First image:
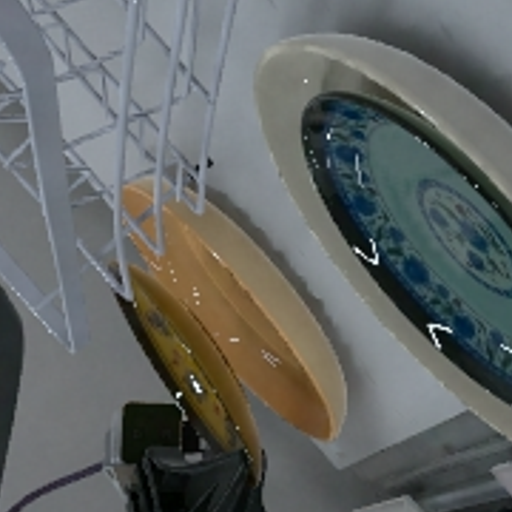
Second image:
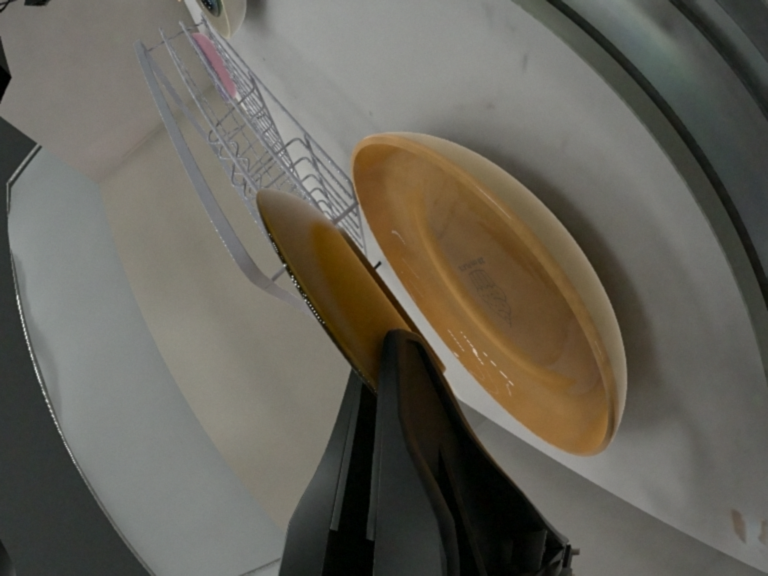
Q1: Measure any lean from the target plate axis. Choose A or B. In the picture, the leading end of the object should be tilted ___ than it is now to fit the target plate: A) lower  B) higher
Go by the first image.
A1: B
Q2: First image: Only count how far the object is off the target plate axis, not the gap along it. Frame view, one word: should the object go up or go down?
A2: up
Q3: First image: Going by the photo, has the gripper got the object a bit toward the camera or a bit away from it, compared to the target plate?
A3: A bit toward the camera, 27.2 mm.
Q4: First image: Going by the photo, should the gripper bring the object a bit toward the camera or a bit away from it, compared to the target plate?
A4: A bit away from the camera, 27.2 mm.
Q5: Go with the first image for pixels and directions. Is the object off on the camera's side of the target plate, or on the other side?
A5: the camera's side
